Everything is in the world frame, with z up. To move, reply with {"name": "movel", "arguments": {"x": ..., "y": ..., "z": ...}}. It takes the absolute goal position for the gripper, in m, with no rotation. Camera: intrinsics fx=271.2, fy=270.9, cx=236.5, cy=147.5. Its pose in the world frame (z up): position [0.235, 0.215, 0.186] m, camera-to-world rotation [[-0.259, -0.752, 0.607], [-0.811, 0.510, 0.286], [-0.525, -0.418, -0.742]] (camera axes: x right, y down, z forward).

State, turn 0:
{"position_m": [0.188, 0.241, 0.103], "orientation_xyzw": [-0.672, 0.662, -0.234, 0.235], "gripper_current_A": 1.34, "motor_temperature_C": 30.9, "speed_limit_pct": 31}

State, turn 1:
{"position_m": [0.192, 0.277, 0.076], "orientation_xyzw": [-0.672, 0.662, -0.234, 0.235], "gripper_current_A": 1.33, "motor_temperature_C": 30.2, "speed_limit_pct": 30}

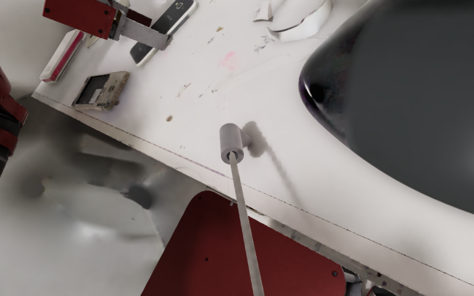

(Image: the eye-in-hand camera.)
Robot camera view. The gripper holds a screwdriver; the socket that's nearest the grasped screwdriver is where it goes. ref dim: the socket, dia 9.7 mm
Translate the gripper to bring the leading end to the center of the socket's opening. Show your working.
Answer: Now at [0.192, 0.277, 0.076]
Move by [0.003, 0.004, -0.010]
x: 0.192 + 0.003 = 0.195
y: 0.277 + 0.004 = 0.281
z: 0.076 - 0.010 = 0.066
Answer: {"name": "movel", "arguments": {"x": 0.195, "y": 0.281, "z": 0.066}}
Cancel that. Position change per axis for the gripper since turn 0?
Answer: [0.004, 0.036, -0.027]
